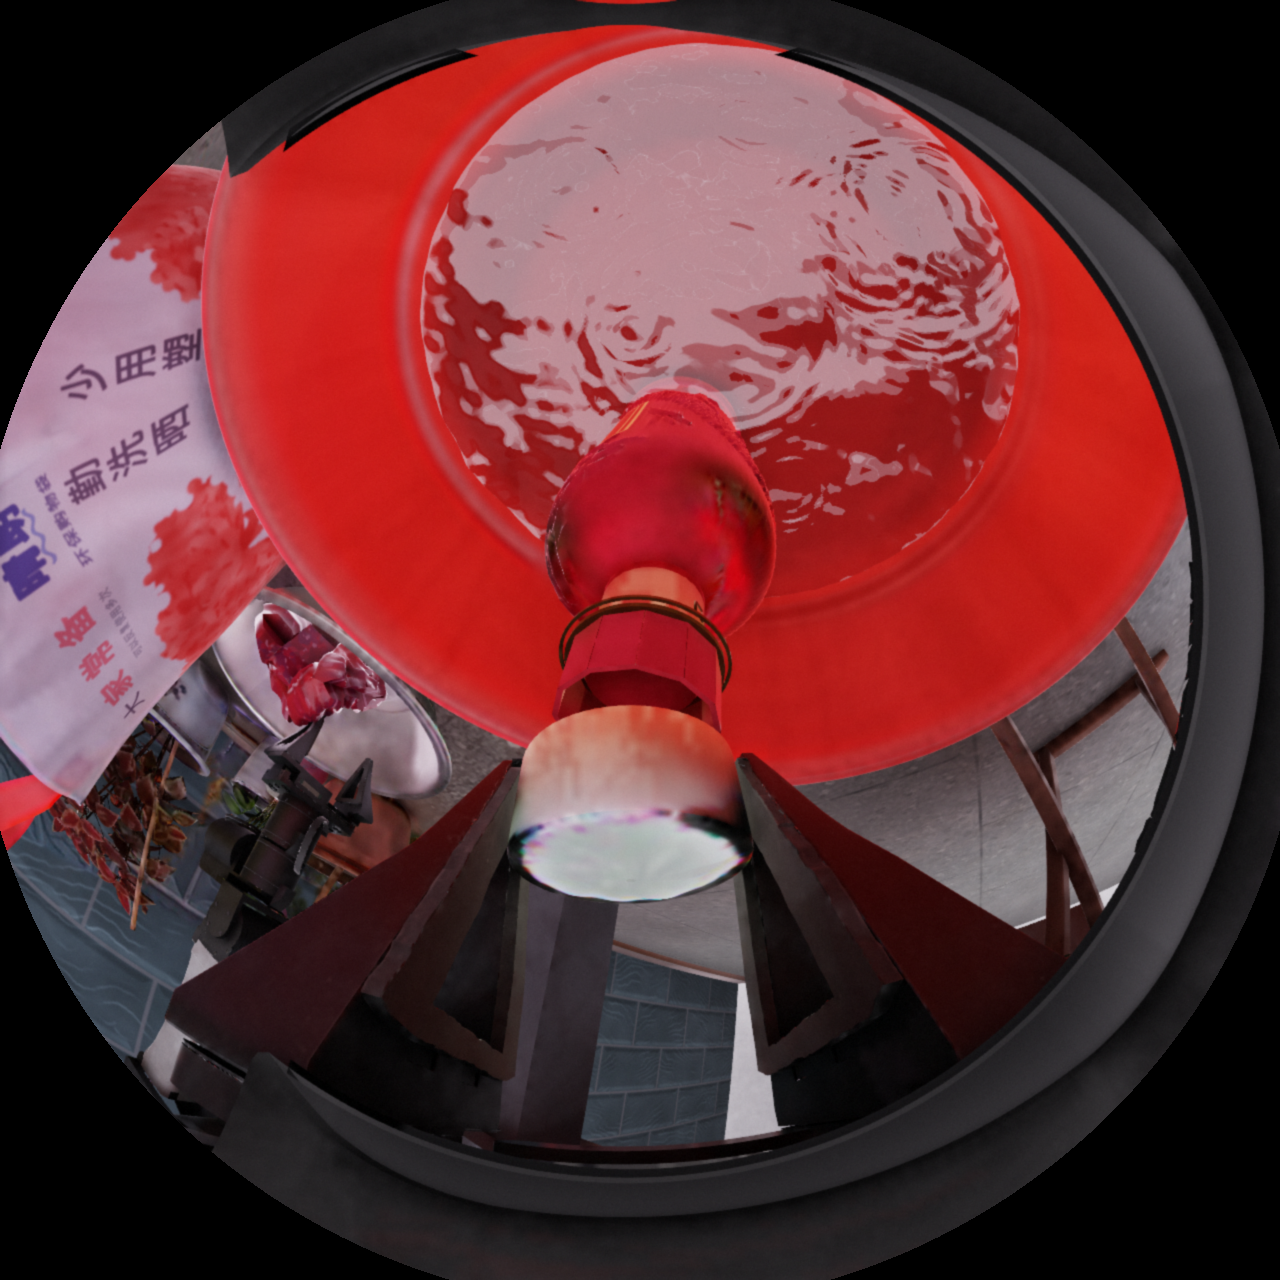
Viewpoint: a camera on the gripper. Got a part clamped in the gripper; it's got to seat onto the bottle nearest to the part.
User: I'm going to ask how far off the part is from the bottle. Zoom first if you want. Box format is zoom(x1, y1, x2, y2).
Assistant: zoom(360, 530, 770, 940)
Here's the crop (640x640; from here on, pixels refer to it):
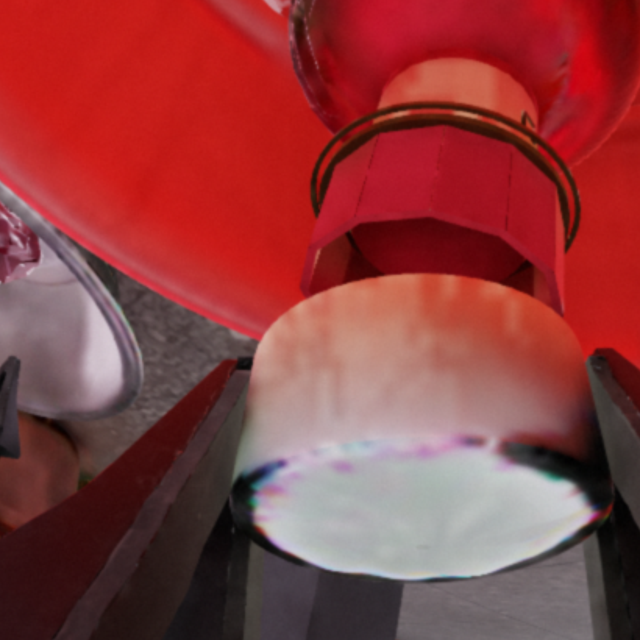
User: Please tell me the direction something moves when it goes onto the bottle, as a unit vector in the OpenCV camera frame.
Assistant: [0.12, -0.67, 0.74]
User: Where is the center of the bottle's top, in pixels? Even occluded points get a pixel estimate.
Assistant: (429, 304)
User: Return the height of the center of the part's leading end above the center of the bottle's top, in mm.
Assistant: 14 mm
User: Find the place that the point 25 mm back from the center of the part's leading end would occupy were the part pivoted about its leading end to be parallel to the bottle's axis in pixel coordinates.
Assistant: (391, 550)
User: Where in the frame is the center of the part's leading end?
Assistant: (418, 380)
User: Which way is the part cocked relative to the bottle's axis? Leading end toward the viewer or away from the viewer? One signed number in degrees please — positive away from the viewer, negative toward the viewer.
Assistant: 4
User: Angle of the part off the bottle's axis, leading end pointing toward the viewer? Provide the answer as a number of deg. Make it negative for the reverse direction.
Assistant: -4
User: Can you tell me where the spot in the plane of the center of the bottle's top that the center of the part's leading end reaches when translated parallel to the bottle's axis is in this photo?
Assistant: (431, 303)
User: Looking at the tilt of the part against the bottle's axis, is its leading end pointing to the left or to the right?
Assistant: Left
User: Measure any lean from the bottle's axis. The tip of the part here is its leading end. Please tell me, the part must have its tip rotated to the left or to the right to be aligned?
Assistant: To the right.
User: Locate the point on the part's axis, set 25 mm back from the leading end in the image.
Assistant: (422, 549)
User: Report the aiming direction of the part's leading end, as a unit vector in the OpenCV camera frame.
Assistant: [-0.03, -0.64, 0.77]
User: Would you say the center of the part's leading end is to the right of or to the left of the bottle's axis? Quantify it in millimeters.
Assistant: 0 mm
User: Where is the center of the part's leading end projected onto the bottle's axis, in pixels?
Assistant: (417, 381)
